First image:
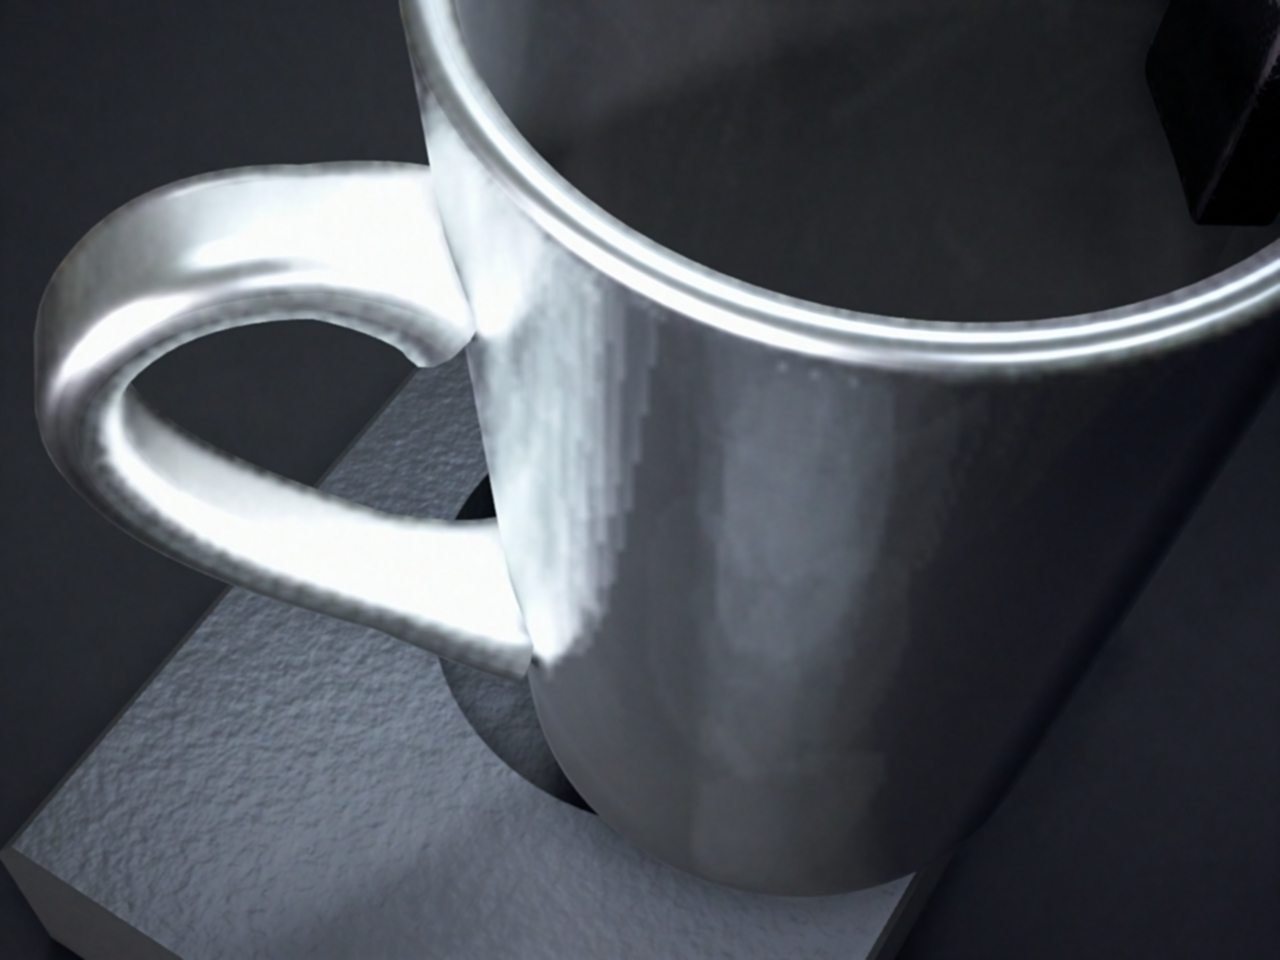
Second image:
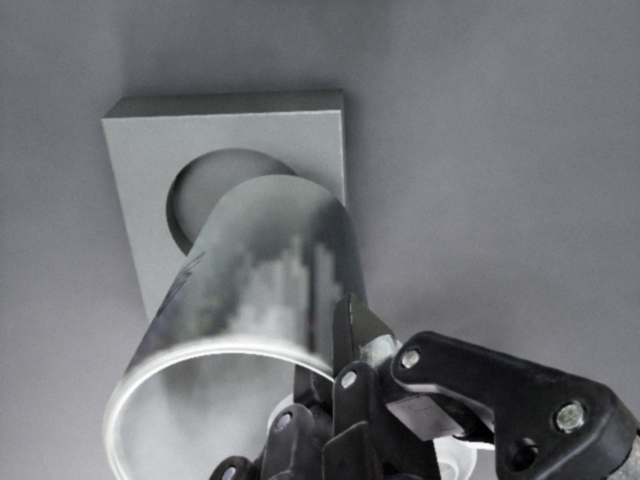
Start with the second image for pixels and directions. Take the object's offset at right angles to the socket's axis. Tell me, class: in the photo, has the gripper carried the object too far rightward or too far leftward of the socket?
It has carried it too far rightward.
